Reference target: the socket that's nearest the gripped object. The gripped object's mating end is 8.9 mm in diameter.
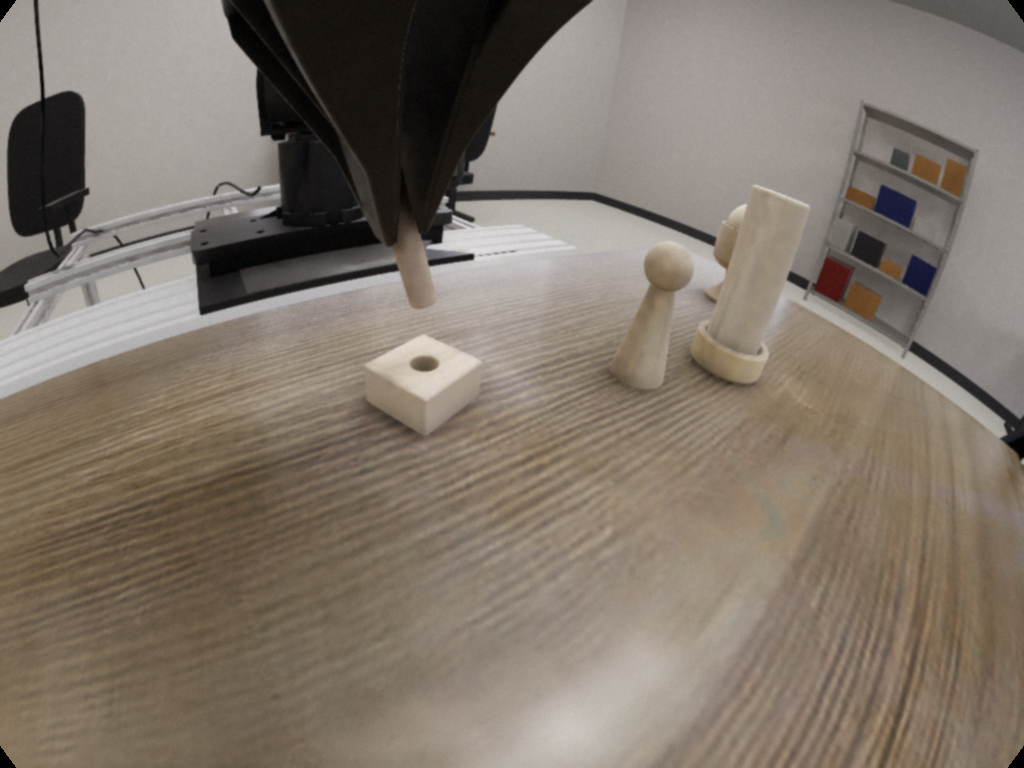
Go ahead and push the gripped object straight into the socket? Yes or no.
No. Swing the gripped object's back end 16° right and 6° farther from the camera, pivoting on its bottom. Move the gripped object 0.7 mm right and 0.6 mm farther from the camera. Then guide it straight in.

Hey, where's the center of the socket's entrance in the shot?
(424, 362)

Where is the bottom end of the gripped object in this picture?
(423, 301)

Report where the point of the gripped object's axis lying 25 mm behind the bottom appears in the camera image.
(403, 228)

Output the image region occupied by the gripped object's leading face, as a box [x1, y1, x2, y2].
[410, 294, 437, 309]

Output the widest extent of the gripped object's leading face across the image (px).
28 px

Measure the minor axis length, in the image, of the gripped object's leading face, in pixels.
14 px

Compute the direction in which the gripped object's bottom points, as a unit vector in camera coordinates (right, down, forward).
[0.13, 0.73, 0.67]

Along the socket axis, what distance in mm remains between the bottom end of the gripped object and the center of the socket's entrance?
22.7 mm

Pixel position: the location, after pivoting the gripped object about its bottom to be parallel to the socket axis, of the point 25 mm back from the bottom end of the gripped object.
(427, 223)

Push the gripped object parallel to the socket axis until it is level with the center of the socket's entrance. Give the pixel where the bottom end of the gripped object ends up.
(422, 363)

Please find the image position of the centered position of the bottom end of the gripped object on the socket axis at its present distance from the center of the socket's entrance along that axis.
(425, 301)
